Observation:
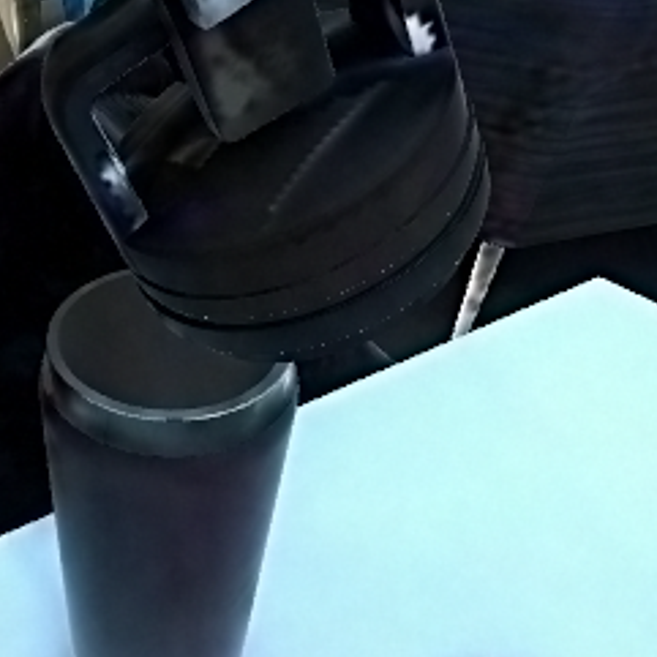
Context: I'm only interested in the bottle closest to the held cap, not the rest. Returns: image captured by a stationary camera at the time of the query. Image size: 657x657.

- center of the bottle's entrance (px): (166, 332)
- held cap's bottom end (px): (304, 246)
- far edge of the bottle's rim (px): (178, 270)
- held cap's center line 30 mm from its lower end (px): (265, 153)
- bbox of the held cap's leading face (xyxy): [171, 146, 473, 362]
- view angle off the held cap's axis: 48 deg
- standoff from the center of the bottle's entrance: 47 mm
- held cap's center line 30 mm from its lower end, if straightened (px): (327, 128)
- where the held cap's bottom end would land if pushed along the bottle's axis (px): (278, 384)
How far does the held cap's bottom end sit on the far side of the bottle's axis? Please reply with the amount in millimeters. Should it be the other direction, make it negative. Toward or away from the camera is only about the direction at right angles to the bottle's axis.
-19
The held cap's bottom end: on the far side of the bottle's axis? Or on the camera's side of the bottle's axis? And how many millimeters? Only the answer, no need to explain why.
camera's side, 19 mm
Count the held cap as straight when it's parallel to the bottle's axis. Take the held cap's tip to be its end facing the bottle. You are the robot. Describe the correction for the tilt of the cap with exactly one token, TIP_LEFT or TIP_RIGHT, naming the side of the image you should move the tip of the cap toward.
TIP_LEFT
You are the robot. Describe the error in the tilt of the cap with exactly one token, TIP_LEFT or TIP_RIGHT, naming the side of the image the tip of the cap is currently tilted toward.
TIP_RIGHT
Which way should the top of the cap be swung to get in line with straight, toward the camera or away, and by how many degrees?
Away from the camera, 12°
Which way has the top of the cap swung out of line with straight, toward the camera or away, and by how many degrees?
Toward the camera, 12°
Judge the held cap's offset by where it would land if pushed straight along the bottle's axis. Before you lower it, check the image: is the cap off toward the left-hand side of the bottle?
No
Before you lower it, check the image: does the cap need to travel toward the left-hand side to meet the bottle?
Yes
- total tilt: 27 deg
